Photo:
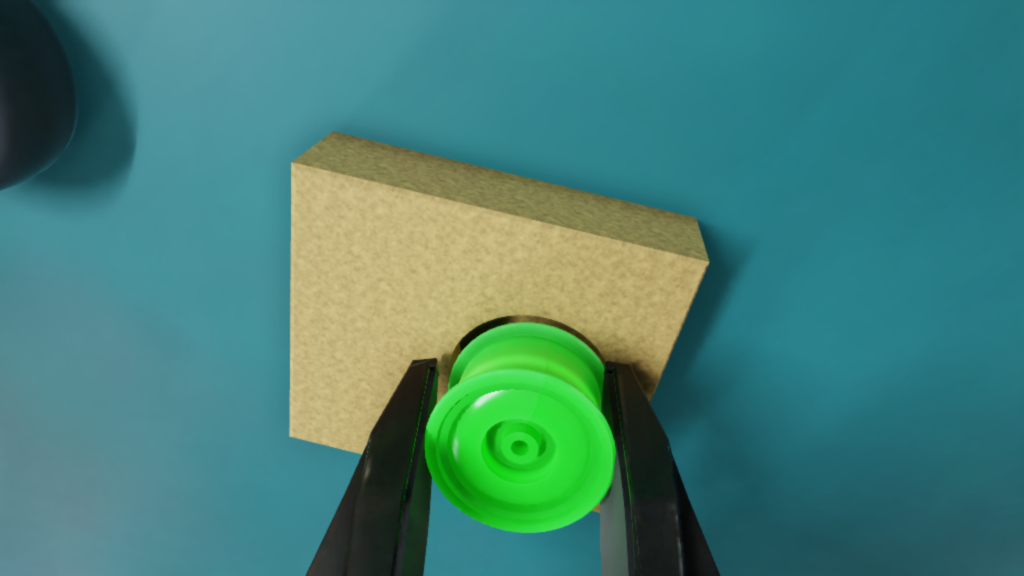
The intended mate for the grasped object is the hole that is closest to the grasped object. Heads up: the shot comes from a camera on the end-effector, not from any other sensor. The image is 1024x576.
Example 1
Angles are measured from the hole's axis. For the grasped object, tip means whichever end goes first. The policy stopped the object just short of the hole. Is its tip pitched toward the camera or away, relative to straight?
Its tip is pitched away from the camera.

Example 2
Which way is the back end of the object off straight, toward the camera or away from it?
Toward the camera, by 9.8°.

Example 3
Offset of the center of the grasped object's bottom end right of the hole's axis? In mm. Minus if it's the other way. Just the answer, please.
+1

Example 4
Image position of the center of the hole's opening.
[528, 384]

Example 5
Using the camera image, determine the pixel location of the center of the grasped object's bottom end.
[529, 396]

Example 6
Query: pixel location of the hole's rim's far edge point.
[518, 443]

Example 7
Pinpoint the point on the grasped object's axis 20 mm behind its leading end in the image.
[518, 455]

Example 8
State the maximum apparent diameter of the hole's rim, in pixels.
164 px

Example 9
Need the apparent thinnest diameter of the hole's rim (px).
128 px

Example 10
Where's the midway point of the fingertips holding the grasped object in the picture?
[526, 362]

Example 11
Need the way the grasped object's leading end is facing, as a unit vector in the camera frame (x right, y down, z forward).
[0.13, -0.35, 0.93]

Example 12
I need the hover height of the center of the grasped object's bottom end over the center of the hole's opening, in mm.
4 mm

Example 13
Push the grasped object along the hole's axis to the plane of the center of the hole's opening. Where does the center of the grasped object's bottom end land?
[531, 385]

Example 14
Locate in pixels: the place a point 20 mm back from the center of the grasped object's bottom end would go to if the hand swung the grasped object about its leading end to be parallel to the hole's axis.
[517, 470]

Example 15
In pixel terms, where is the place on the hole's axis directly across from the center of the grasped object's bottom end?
[526, 395]
